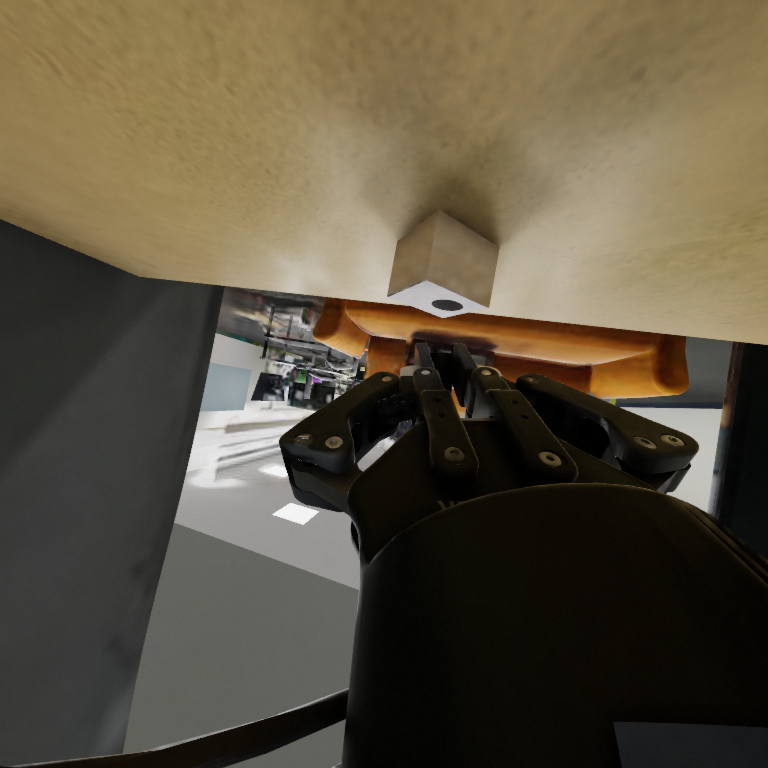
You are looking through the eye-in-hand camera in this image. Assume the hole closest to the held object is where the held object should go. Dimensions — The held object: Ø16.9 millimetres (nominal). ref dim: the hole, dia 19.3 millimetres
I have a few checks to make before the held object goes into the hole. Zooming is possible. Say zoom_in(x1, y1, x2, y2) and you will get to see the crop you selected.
zoom_in(370, 280, 490, 400)
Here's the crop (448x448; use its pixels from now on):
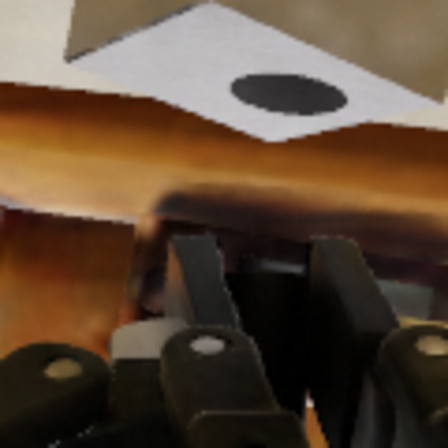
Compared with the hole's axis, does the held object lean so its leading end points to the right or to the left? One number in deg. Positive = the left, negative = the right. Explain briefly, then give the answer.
Leading end at (257, 280)
10 mm back along its center line: (257, 340)
If it were straight, that would be at (246, 340)
The difference has a component of 10.6 px to the right
At about 6.22 px/mm, that's 10.6 / 6.22 = 1.7 mm
Its rear end leans asin(1.7 / 10) = 10° that way, so its leading end points to the left
Answer: 10
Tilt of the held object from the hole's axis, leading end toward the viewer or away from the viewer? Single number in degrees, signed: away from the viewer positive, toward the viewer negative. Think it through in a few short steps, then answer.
If it were straight, the held object would be seen about 80° from end-on
It's seen about 78° from end-on
Its rear end leans 80 - 78 = 2° toward the viewer, so its leading end points away from the viewer
Answer: 2
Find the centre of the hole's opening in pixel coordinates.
(288, 95)
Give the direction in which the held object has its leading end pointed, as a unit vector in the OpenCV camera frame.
[0.02, -0.99, 0.10]
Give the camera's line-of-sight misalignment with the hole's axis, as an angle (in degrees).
71°
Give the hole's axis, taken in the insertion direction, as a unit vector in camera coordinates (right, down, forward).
[0.18, -0.98, 0.03]
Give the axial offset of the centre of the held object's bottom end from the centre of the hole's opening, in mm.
31.2 mm
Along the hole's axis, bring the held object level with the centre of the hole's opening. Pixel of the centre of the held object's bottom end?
(290, 95)
